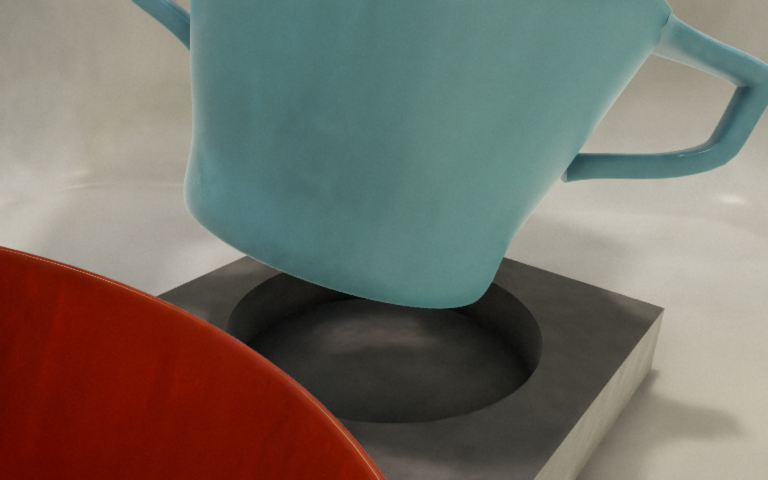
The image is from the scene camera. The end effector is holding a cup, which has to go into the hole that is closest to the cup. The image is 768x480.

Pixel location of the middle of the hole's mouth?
(384, 323)
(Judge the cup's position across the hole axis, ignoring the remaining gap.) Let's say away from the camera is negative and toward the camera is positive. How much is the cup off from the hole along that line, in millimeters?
+1.7 mm
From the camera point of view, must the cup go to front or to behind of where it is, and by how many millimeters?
To behind, 1.7 mm
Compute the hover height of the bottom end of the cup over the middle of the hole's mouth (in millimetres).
20.1 mm
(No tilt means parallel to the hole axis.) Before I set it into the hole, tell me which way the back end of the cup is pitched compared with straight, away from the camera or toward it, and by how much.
Away from the camera by 11°
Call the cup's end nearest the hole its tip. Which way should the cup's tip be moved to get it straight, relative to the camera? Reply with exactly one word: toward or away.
away
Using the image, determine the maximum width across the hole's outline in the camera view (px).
316 px
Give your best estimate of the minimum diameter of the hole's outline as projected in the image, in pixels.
166 px
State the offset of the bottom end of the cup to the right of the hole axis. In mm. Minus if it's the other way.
-12.0
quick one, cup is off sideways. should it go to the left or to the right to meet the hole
to the right
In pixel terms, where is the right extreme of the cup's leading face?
(475, 293)
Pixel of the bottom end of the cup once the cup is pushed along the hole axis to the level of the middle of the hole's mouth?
(333, 325)
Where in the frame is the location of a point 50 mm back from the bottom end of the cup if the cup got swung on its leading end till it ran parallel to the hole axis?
(337, 13)
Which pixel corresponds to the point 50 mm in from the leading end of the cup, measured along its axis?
(408, 25)
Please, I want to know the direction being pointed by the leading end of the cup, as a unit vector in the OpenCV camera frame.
[-0.32, 0.92, 0.21]
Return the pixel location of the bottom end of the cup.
(334, 247)
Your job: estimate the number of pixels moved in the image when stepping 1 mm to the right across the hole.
4.2
